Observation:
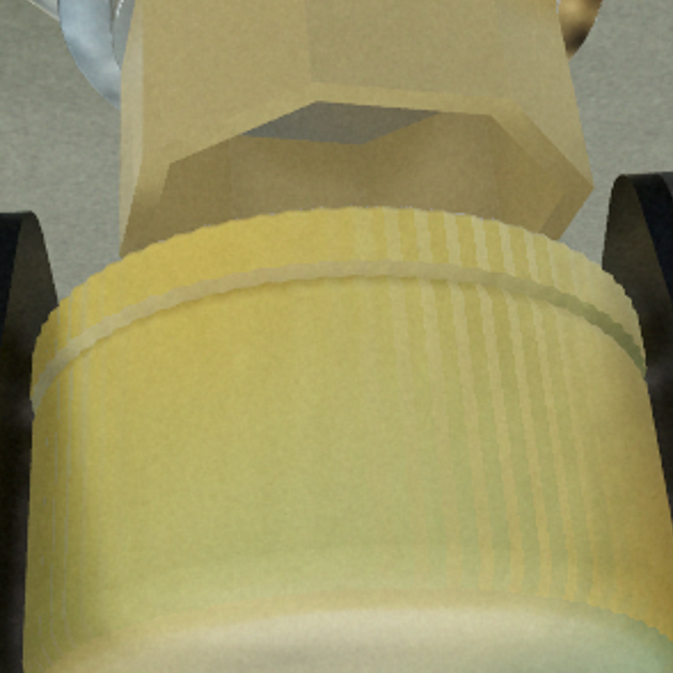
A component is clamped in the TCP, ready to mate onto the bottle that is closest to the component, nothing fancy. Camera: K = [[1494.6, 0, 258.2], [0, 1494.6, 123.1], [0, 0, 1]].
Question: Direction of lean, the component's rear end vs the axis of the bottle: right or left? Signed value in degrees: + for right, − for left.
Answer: -1
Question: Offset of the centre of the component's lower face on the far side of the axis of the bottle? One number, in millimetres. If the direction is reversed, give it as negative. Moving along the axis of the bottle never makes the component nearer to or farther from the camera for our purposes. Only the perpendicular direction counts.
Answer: 1.8
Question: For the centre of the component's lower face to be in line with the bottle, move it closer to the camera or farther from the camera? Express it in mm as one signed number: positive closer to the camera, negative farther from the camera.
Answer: 1.8
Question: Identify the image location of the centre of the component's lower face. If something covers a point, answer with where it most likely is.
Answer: (334, 363)
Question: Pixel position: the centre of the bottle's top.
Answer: (352, 223)
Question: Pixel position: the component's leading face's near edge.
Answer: (318, 204)
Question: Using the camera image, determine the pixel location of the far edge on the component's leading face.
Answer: (346, 478)
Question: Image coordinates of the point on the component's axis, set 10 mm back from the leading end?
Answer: (347, 554)
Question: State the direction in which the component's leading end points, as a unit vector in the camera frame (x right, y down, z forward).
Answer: [-0.03, -0.81, 0.58]
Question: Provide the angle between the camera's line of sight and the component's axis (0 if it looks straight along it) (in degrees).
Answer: 64
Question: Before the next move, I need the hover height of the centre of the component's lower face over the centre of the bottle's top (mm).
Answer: 7.2
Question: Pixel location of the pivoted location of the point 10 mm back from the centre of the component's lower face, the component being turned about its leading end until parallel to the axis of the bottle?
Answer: (350, 553)
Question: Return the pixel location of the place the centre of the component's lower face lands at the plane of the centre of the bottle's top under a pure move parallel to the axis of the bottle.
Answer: (325, 242)
